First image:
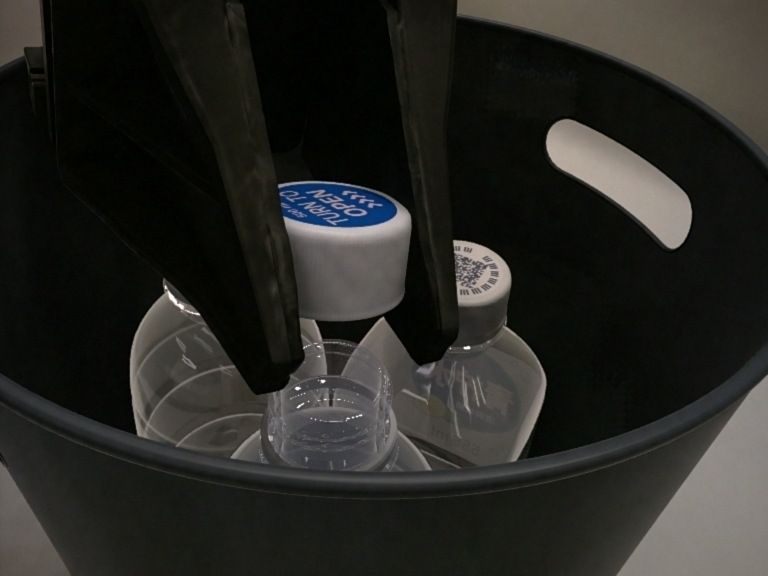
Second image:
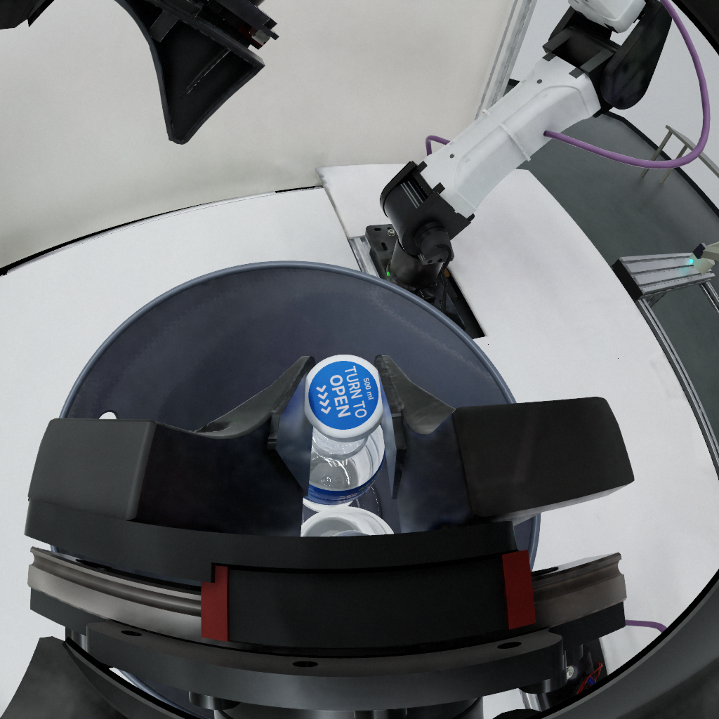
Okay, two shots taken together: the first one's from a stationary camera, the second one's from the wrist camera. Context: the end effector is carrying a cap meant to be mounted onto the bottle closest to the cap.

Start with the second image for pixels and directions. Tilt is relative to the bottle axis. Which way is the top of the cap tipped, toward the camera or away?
toward

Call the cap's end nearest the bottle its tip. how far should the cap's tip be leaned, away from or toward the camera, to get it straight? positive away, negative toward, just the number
-13°

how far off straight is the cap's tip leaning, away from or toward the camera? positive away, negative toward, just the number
+13°

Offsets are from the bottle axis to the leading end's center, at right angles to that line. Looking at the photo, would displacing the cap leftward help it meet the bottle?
Yes

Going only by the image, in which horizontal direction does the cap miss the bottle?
Rightward

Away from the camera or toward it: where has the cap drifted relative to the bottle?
Toward it

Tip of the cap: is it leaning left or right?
Right.

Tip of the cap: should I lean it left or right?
Left.

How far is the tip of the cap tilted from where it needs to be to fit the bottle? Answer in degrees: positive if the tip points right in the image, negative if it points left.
+6°
